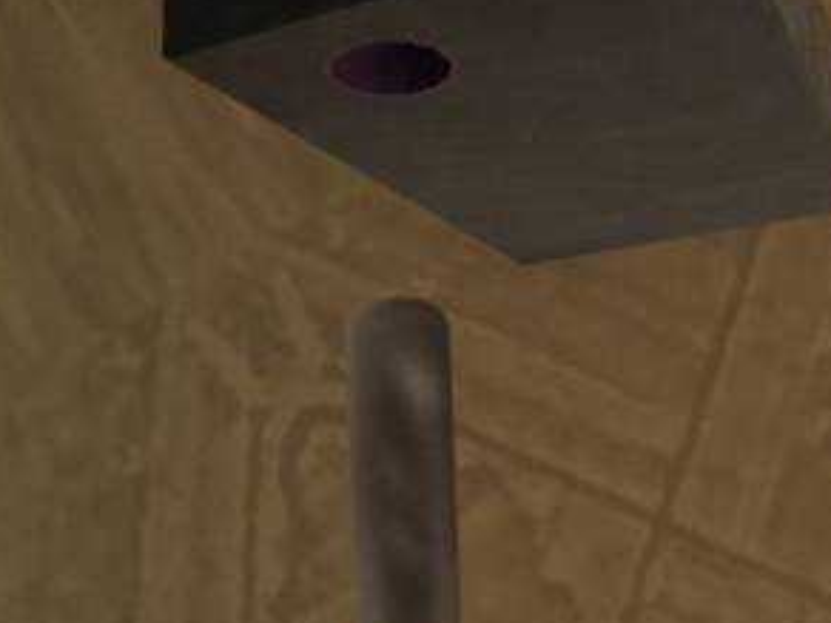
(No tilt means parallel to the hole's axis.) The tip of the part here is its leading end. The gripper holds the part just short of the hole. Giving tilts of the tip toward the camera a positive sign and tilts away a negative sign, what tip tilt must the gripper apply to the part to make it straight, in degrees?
-12°
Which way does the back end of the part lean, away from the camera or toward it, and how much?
Away from the camera, 12 degrees.
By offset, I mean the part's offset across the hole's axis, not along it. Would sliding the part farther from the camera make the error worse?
Yes
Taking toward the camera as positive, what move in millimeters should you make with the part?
2.4 mm
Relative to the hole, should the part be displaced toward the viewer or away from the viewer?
Toward the viewer
